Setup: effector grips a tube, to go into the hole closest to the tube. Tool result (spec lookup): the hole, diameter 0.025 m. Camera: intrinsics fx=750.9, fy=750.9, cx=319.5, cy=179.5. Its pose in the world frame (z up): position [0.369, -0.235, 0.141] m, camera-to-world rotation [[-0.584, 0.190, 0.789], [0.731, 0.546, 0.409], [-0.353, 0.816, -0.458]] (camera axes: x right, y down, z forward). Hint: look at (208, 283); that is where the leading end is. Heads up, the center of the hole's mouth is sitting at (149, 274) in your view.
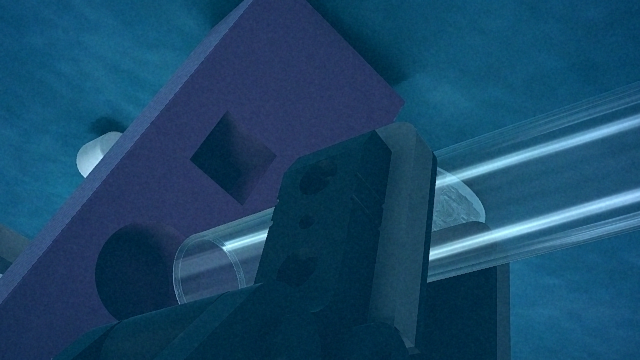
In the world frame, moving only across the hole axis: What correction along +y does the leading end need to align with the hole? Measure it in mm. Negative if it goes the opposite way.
-3

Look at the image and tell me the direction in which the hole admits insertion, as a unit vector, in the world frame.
[1.00, 0.05, 0.00]

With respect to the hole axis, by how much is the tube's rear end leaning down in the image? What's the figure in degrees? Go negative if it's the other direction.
-1.0

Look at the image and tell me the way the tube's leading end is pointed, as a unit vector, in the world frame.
[0.93, -0.23, 0.29]

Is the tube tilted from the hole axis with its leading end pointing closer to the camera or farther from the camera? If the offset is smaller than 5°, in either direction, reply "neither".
Closer

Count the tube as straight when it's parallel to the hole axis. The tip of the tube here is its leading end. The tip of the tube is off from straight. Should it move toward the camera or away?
away

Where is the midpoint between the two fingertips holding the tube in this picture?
(405, 233)

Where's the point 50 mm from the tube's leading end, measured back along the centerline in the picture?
(436, 216)

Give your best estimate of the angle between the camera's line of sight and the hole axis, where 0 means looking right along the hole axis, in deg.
21.6°

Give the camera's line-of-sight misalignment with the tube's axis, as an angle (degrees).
49.5°

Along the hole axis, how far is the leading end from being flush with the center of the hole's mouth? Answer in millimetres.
29 mm

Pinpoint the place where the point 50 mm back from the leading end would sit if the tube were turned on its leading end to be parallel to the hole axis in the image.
(358, 246)

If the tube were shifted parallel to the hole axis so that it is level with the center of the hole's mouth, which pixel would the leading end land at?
(154, 297)
